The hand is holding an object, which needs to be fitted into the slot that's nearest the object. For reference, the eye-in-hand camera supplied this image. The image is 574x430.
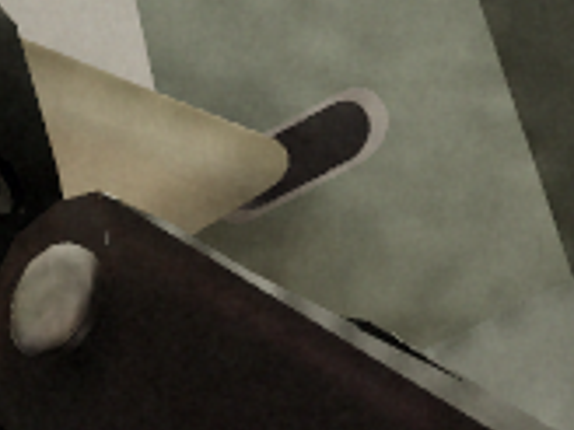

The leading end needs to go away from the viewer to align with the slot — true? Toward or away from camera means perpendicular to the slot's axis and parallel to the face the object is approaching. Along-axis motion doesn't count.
no

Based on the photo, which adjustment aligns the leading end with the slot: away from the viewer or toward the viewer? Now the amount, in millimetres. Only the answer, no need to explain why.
toward, 3 mm

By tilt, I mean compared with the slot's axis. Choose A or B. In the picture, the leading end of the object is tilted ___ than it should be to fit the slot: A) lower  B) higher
B
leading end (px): [230, 191]
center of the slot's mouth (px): [297, 155]
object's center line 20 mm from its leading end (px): [86, 139]
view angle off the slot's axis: 38.4°
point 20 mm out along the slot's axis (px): [171, 66]
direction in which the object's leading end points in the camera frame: [0.59, 0.37, 0.71]
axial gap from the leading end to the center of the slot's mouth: 1 mm
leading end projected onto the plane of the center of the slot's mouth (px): [237, 196]
